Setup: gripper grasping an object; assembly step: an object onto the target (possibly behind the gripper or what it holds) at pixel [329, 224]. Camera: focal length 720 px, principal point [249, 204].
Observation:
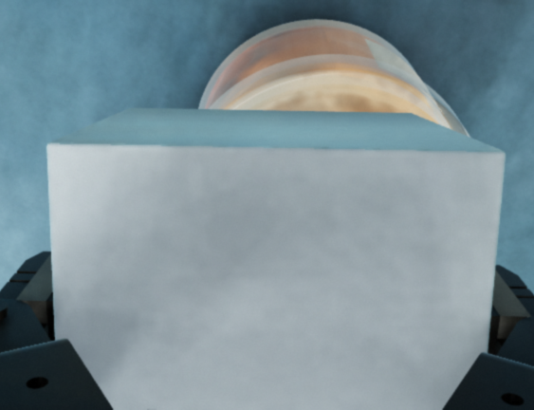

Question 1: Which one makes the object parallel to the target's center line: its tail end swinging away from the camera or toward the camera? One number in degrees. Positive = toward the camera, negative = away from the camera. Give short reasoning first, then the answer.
If it were straight, the object would be seen about 32° from end-on
It's seen about 15° from end-on
Its tail end leans 32 - 15 = 17° toward the camera, so its leading end points away from the camera
Answer: -17

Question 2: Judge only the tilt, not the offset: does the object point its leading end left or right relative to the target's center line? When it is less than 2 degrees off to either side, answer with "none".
none

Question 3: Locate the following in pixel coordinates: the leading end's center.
[267, 247]

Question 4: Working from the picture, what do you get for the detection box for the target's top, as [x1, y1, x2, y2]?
[171, 70, 490, 348]

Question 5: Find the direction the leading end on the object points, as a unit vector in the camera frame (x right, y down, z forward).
[0.02, -0.21, 0.98]

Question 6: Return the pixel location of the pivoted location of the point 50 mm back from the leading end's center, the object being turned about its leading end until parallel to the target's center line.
[271, 382]

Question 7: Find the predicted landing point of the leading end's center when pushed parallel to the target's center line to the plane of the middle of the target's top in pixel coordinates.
[266, 224]

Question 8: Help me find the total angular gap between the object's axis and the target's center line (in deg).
16 degrees
